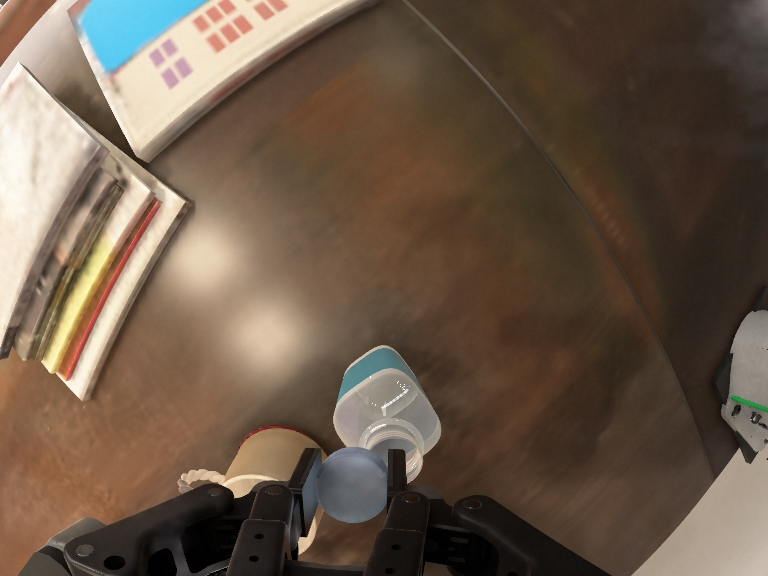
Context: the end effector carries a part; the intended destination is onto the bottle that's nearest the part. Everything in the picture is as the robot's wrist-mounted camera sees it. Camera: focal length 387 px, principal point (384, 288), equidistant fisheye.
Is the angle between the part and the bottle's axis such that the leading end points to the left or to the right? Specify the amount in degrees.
2° right

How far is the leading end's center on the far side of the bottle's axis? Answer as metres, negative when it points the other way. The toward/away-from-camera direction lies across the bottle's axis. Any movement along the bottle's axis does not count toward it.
0.004

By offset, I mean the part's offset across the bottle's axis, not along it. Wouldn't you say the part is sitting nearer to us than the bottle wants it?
No

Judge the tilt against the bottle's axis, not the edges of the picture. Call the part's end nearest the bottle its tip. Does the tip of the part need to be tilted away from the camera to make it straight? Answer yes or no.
no

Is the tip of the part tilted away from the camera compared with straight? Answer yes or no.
yes

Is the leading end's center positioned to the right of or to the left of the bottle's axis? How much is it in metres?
0.018 m left

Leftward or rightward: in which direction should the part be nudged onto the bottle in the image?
Rightward
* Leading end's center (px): (354, 480)
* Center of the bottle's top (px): (393, 463)
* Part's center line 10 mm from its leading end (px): (352, 485)
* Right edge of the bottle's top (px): (423, 460)
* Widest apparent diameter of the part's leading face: 72 px
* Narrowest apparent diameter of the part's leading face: 66 px
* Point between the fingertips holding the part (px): (354, 469)
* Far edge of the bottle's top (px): (394, 488)
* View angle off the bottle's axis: 26°
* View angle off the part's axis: 14°
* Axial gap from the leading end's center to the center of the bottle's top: 0.009 m
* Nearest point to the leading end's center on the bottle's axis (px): (395, 471)
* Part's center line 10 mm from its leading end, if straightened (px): (354, 491)
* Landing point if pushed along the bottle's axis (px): (355, 471)
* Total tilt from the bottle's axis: 16°
